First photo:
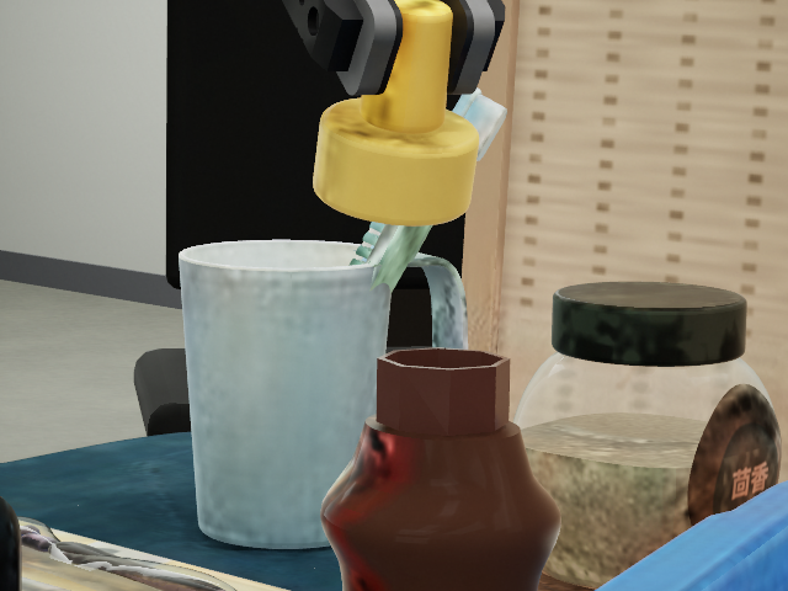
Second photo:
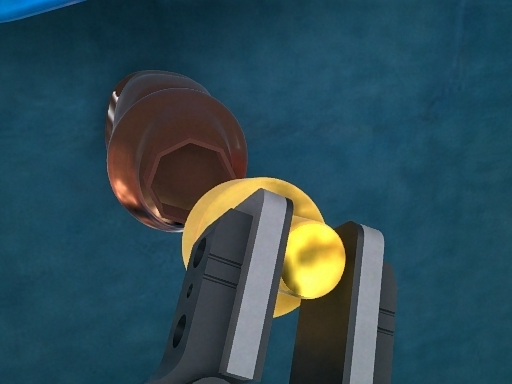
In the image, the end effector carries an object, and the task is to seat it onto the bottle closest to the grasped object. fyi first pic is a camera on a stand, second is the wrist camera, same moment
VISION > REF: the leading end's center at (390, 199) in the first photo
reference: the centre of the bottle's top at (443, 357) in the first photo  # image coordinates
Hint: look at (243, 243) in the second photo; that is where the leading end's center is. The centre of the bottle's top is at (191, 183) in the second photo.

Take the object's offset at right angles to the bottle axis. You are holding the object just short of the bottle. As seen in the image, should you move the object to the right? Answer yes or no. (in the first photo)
Yes

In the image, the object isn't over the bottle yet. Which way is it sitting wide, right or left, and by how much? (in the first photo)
Left, 12.6 mm

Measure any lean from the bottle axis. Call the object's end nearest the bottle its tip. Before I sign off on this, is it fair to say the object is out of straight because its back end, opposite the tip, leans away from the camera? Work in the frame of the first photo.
No

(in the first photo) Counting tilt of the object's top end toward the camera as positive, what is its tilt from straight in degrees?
14°

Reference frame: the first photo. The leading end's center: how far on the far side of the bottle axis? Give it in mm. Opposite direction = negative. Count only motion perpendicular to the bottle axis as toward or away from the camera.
-0.9

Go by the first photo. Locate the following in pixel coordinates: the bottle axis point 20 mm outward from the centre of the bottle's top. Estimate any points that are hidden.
(445, 269)

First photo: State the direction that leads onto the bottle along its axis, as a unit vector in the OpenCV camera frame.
[-0.02, 0.99, 0.15]

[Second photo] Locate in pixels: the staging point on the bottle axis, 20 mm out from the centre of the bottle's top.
(201, 199)

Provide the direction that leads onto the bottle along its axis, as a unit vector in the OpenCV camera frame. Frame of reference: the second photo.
[-0.24, -0.25, 0.94]

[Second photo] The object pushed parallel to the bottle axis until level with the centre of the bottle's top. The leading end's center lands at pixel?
(219, 207)

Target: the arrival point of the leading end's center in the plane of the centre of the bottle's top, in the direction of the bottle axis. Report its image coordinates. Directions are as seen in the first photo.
(387, 357)

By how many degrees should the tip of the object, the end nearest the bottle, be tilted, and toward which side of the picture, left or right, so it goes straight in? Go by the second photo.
6° to the right
